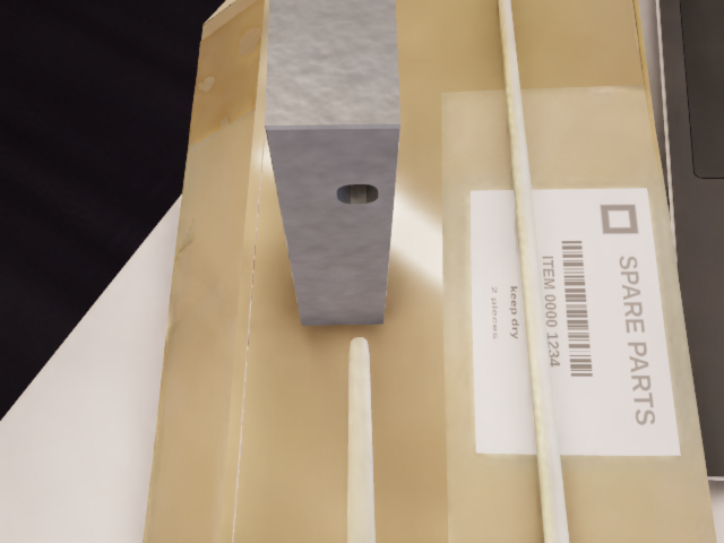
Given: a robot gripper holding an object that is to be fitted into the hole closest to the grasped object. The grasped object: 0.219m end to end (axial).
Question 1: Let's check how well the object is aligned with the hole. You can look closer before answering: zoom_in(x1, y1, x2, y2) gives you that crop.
zoom_in(70, 133, 480, 543)
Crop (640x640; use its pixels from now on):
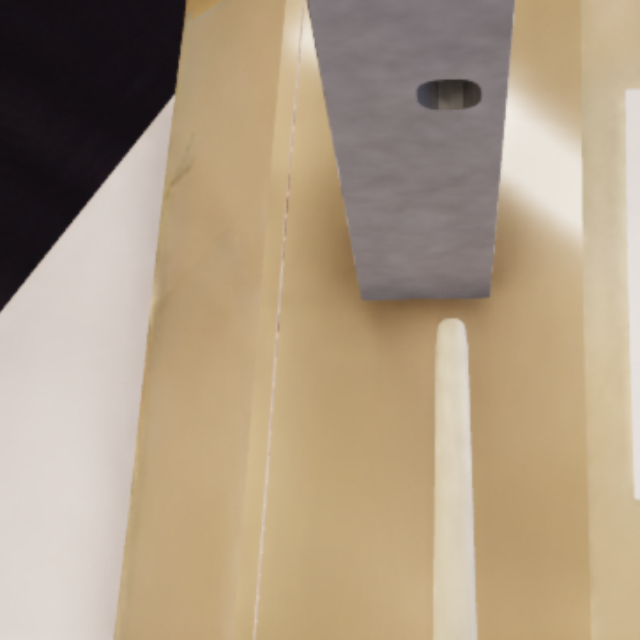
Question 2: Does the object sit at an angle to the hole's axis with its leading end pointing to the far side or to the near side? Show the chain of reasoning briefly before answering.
If it were straight, the object would be seen about 71° from end-on
It's seen about 56° from end-on
Its rear end leans 71 - 56 = 15° to the near side, so its leading end points to the far side
Answer: Far side
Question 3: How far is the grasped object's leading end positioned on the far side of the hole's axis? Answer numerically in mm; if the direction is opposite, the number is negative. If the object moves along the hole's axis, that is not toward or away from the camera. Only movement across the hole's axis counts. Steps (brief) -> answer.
Leading end at (451, 323), hole at (449, 95)
Gap along the axis ≈ 29.2 mm
Pushed straight in, it lands at (448, 102)
Its miss has a component of 7.0 px to the far side
Scale that way ≈ 3.92 px/mm
Offset = 7.0 / 3.92 = 1.8 mm
Answer: +1.8
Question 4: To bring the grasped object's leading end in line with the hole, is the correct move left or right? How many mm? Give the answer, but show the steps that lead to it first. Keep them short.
Leading end at (451, 323), hole at (449, 95)
Gap along the axis ≈ 29.2 mm
Pushed straight in, it lands at (448, 102)
Its miss has a component of 1.1 px left
Scale that way ≈ 8.02 px/mm
Offset = 1.1 / 8.02 = 0.1 mm
Answer: Right, 0.1 mm
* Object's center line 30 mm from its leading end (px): (454, 569)
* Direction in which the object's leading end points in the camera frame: [-0.01, -0.78, 0.63]
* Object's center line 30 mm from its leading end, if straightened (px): (455, 590)
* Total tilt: 15°
